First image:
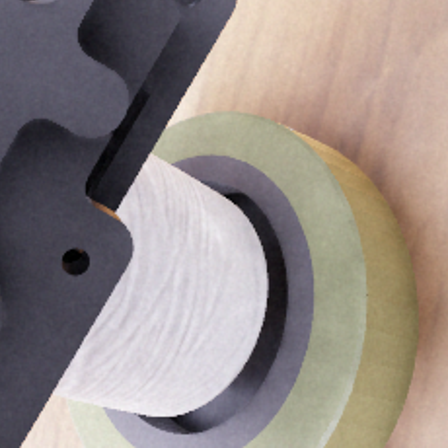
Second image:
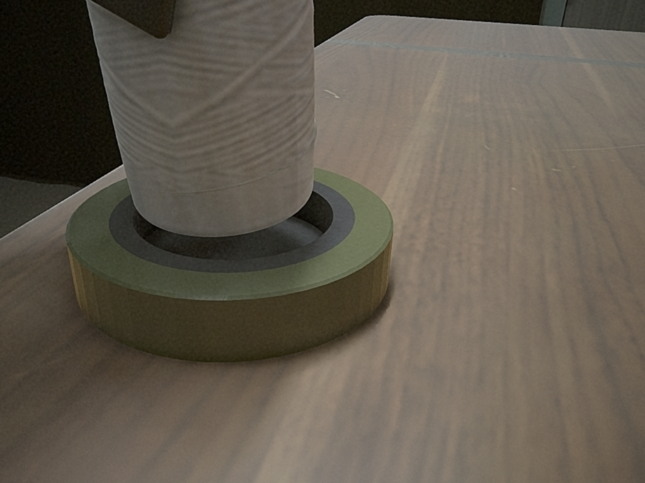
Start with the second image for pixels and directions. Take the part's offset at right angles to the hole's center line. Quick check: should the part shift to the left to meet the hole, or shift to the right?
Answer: It should shift to the right.
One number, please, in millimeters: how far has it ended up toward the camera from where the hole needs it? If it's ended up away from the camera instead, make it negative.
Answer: -1.3 mm
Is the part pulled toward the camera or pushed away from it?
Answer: pushed
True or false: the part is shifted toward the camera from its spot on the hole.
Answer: False
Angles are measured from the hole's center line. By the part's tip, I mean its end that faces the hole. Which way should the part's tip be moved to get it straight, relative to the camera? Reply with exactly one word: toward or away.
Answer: toward
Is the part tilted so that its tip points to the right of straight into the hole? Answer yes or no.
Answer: yes
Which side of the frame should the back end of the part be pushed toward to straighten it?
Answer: Right
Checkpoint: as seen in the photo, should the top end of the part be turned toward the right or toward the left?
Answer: right
